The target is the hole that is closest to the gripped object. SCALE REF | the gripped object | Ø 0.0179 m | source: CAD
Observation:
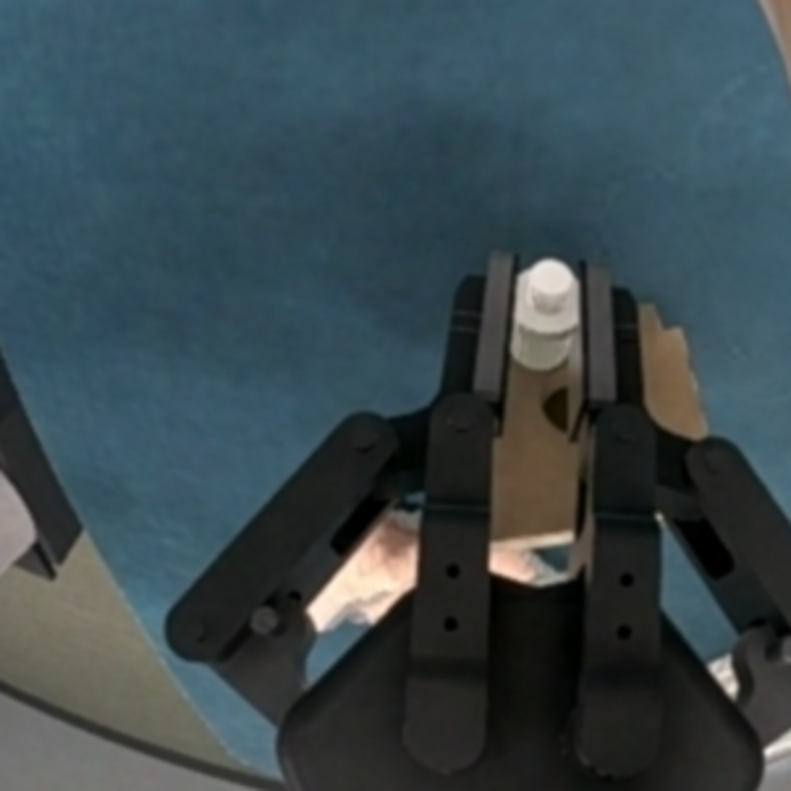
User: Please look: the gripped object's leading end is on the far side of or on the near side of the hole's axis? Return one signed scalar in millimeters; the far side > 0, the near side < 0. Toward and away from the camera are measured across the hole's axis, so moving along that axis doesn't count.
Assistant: 7
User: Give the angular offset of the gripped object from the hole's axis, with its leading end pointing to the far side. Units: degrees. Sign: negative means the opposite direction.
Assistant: -8
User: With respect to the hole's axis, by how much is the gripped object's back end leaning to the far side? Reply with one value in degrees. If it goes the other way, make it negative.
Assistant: 8
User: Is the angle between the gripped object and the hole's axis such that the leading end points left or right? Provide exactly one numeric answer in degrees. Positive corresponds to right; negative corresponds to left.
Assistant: -4
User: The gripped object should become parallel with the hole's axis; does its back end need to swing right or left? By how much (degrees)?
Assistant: left, 4°
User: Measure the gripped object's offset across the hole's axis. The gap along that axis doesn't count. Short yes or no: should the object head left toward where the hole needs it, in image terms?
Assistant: No
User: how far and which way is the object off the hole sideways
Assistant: 11 mm left
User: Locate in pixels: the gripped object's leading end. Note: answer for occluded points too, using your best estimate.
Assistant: (539, 344)
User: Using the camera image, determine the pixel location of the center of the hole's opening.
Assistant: (577, 399)
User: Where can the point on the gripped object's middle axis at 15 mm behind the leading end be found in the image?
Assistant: (545, 310)
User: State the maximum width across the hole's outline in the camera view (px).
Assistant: 75 px
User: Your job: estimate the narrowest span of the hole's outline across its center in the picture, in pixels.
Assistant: 70 px
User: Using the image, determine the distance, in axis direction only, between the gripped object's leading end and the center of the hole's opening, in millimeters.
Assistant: 17 mm
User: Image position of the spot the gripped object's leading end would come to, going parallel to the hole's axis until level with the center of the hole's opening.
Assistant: (538, 369)
